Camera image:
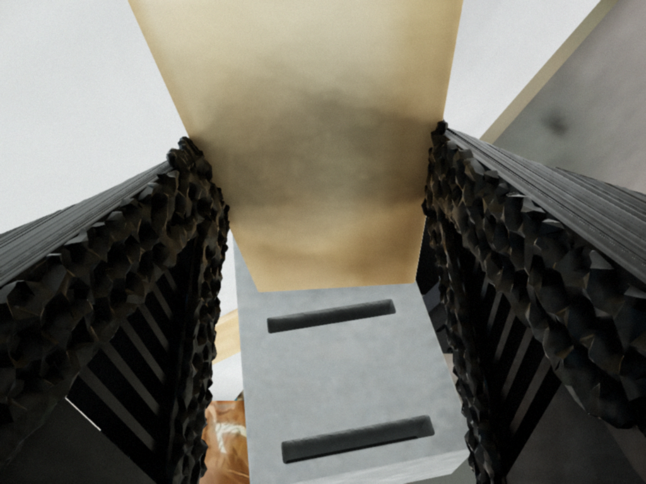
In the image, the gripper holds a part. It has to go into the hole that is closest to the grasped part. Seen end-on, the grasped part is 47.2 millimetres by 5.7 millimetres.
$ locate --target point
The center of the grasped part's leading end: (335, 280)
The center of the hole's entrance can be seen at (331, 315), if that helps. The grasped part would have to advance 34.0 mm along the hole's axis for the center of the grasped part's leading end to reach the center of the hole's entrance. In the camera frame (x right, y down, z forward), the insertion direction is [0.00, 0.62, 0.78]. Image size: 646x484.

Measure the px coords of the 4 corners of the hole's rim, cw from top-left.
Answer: (266, 318), (391, 298), (396, 313), (268, 333)
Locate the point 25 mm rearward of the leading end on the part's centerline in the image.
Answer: (329, 233)
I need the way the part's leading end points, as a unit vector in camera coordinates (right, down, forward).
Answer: [0.09, 0.55, 0.83]
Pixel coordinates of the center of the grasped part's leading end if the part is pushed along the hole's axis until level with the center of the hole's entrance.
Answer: (333, 332)
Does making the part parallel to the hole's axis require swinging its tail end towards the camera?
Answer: no
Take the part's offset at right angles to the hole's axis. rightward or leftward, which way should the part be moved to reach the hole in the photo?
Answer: leftward
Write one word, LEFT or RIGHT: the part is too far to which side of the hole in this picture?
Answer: RIGHT
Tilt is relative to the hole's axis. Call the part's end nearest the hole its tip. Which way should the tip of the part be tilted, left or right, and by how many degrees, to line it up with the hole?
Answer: Left, 4.8 degrees
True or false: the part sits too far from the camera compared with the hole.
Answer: False
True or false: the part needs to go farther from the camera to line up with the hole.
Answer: True
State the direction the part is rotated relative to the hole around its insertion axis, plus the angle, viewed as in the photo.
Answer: clockwise, 9.2°
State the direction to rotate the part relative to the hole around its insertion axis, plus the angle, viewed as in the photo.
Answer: counterclockwise, 9.2°
